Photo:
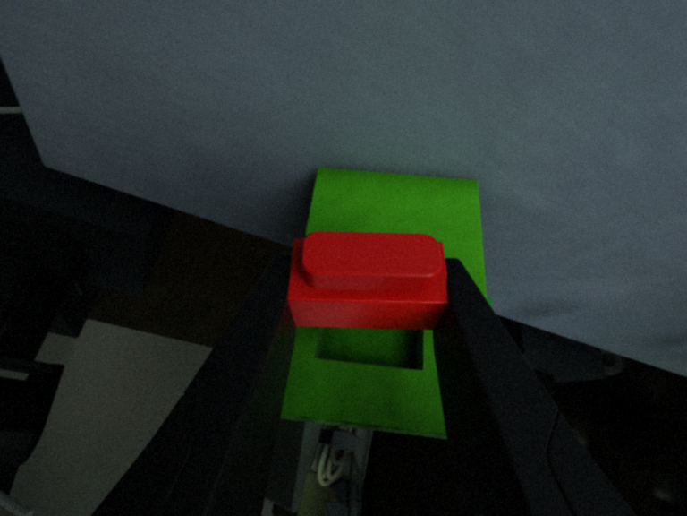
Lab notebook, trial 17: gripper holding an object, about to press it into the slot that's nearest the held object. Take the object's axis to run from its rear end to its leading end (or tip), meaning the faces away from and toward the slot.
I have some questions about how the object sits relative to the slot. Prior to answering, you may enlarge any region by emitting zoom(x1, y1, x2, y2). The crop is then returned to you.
zoom(260, 190, 480, 410)
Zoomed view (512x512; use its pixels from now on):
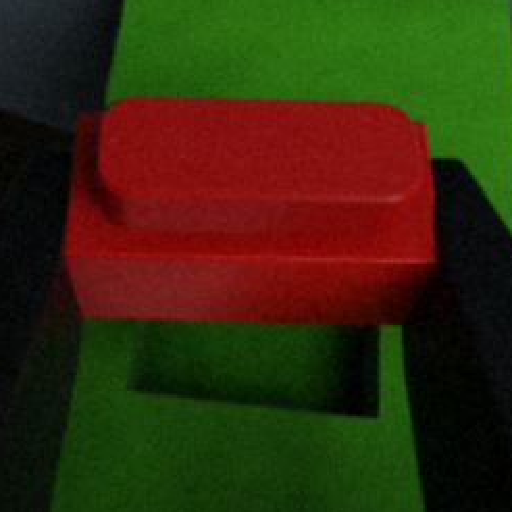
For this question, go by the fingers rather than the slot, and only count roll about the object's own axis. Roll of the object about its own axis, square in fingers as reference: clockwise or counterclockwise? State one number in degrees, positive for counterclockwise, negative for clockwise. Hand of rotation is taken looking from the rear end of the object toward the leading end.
+1
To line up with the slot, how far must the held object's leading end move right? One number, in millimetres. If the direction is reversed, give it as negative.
+4
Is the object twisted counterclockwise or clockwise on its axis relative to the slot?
counterclockwise
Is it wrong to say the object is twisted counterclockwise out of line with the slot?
No
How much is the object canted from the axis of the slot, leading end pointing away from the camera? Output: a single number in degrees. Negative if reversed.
-3
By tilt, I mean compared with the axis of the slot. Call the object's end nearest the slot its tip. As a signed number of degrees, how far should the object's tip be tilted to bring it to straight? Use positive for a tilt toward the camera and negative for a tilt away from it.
-3°
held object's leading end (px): (240, 255)
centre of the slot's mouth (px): (256, 345)
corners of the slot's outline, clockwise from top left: (142, 277), (380, 302), (378, 419), (125, 390)
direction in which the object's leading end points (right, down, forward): [0.00, 0.51, 0.86]
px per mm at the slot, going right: 7.2
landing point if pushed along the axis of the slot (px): (230, 341)
